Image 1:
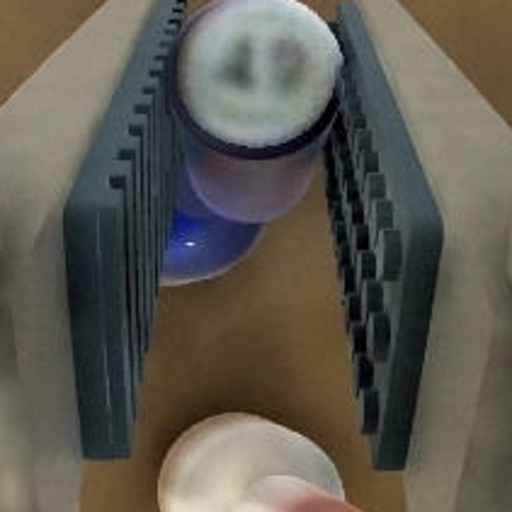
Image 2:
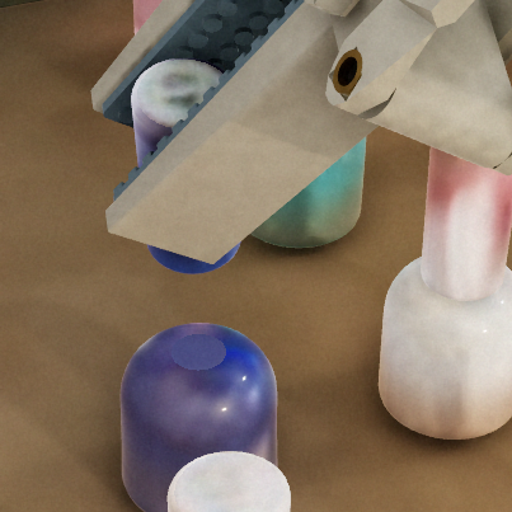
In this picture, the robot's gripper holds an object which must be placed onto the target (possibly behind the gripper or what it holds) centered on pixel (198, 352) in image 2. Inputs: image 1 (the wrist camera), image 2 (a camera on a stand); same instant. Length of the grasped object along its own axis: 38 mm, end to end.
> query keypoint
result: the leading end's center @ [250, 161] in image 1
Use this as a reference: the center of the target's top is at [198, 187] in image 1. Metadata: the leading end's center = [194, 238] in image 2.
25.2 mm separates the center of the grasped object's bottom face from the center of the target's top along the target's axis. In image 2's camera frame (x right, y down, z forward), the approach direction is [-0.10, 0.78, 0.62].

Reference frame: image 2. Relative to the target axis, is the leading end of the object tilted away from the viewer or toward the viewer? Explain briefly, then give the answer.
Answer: Leading end at [194, 238]
30 mm back along its center line: [186, 125]
If it were straight, that would be at [192, 93]
The difference has a component of 26.1 px toward the viewer
At about 3.43 px/mm, that's 26.1 / 3.43 = 7.6 mm
Its rear end leans asin(7.6 / 30) = 15° that way, so its leading end points away from the viewer
Answer: Away

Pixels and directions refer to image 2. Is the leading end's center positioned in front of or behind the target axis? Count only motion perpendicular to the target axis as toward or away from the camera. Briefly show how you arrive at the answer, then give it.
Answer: Image 2: leading end at [194, 238], target at [198, 352]
Image 1: leading end at [250, 161], target at [198, 187]
Let g be the gap along the axis, d the offset away from image 2's camera, and s the offset to the right in image 2
s ≈ -0.6 mm
In image 2 it looks 19.9 mm out along the axis: 0.75 g + 0.67 d = 19.9
In image 1 it looks 0.7 mm across the axis (down is positive): 0.66 d + 0.75 s = 0.7
Solving: g = 25.0 mm, d = 1.7 mm
Answer: Behind

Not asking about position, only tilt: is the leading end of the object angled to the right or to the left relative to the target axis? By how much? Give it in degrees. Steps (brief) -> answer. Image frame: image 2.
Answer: Leading end at [194, 238]
30 mm back along its center line: [186, 125]
If it were straight, that would be at [192, 93]
The difference has a component of 5.8 px to the left
At about 6.24 px/mm, that's 5.8 / 6.24 = 0.9 mm
Its rear end leans asin(0.9 / 30) = 2° that way, so its leading end points to the right
Answer: 2 degrees right

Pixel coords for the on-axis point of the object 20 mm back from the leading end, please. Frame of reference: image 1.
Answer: [252, 121]

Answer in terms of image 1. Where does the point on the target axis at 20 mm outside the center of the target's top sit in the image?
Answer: [228, 169]

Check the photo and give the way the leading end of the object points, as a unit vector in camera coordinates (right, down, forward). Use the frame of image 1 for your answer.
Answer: [-0.05, 0.13, 0.99]

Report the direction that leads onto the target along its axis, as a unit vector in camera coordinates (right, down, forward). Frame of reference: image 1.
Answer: [-0.30, 0.06, 0.95]

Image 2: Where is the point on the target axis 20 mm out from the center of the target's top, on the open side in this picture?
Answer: [197, 267]

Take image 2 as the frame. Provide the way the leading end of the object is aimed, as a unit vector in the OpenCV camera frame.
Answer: [-0.10, 0.59, 0.80]

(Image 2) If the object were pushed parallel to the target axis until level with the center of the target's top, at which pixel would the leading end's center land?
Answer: [195, 346]

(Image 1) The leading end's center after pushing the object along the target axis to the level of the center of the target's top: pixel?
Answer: [208, 185]
